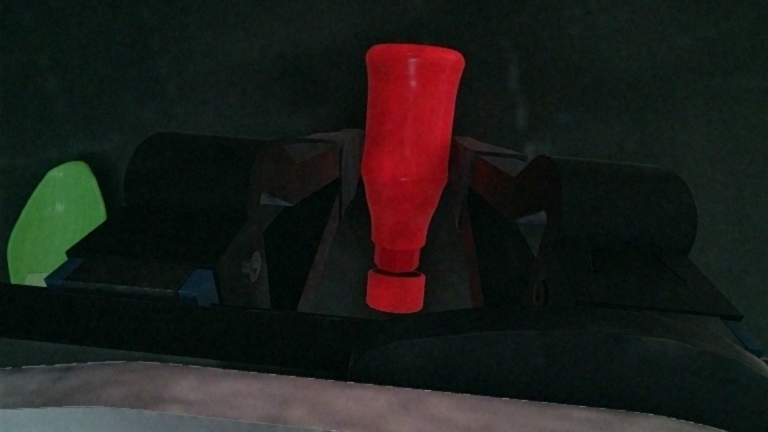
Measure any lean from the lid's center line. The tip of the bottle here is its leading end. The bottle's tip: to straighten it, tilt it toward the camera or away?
Toward, by 15°.

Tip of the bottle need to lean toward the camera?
Yes

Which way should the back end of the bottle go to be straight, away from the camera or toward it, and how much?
Away from the camera, 15 degrees.
